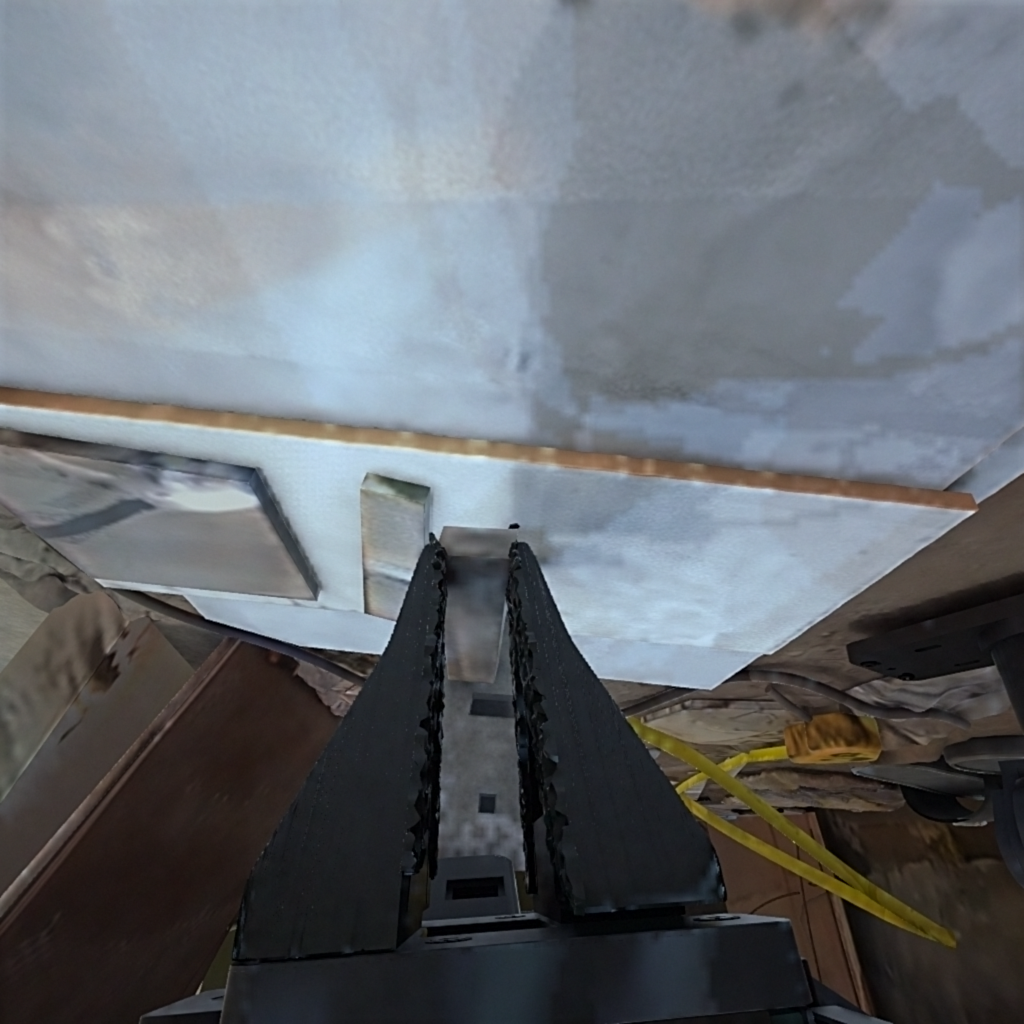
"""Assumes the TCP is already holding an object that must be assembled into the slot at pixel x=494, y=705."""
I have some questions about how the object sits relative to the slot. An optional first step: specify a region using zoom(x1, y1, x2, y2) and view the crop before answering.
zoom(420, 560, 590, 730)
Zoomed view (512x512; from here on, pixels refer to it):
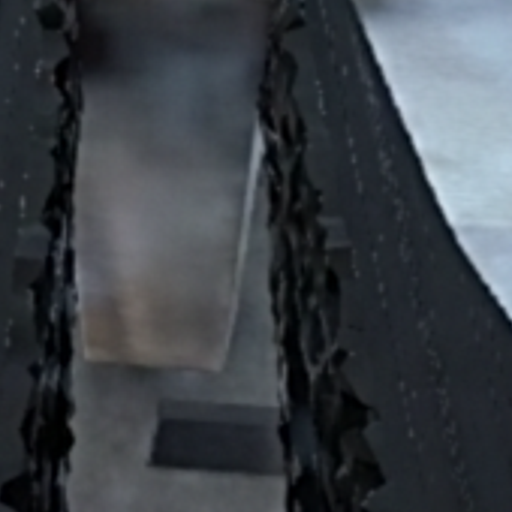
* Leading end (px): (160, 337)
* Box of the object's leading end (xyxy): [85, 301, 234, 375]
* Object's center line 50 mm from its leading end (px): (162, 202)
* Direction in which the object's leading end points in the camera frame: [-0.06, 0.53, 0.85]
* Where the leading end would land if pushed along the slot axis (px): (160, 348)
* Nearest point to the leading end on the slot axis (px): (225, 428)
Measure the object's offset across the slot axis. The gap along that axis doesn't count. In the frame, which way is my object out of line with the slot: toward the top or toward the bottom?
top
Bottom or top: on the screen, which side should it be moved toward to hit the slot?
bottom
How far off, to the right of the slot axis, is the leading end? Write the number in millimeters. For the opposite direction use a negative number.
-8.6
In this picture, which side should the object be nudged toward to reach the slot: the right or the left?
It should be nudged toward the right.
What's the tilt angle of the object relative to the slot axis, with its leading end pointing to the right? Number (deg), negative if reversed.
1
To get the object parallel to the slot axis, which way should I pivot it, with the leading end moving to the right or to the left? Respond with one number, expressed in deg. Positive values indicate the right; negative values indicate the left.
-1
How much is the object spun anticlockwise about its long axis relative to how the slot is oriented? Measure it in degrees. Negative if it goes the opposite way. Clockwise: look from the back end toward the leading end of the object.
-3
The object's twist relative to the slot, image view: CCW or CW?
CW
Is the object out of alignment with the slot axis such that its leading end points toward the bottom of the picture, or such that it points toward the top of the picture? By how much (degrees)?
Up, 1°
